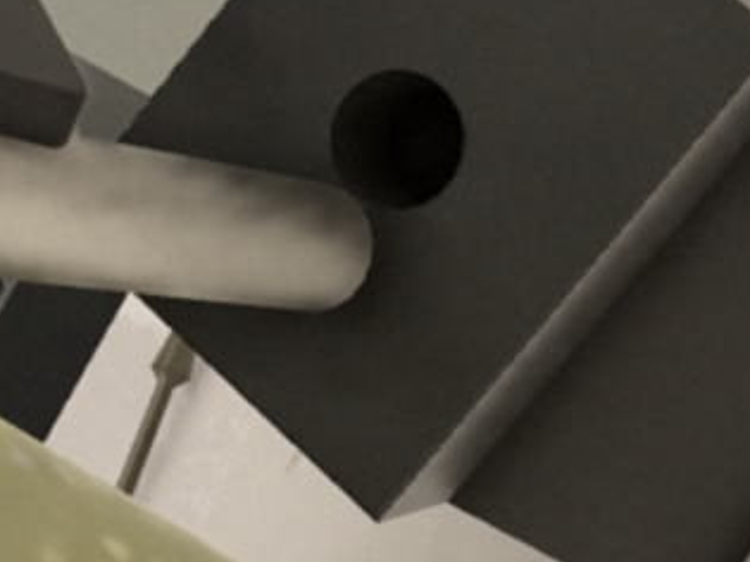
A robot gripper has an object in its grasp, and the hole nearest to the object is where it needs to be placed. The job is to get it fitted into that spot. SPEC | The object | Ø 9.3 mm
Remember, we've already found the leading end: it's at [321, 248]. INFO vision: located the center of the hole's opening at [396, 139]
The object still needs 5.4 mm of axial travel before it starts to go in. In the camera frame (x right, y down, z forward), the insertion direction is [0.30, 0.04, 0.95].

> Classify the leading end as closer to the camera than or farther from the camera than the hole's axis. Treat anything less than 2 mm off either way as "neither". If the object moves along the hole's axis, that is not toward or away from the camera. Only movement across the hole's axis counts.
Farther
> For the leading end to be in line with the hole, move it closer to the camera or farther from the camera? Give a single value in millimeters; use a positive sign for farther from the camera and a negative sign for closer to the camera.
-3
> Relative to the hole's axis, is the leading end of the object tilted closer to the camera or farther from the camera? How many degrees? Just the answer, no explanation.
9° closer
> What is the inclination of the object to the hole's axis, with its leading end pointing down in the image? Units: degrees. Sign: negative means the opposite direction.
4
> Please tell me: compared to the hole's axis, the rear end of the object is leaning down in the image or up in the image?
Up
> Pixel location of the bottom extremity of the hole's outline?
[392, 210]
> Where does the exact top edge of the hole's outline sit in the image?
[400, 69]
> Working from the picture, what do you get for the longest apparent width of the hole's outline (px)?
141
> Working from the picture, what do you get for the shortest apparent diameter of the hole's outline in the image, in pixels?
132
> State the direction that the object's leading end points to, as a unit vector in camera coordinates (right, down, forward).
[0.44, 0.11, 0.89]
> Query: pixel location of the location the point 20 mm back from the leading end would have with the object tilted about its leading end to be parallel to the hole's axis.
[219, 248]
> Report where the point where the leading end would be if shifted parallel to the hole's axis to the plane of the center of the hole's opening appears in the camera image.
[345, 248]
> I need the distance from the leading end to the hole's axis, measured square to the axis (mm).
9
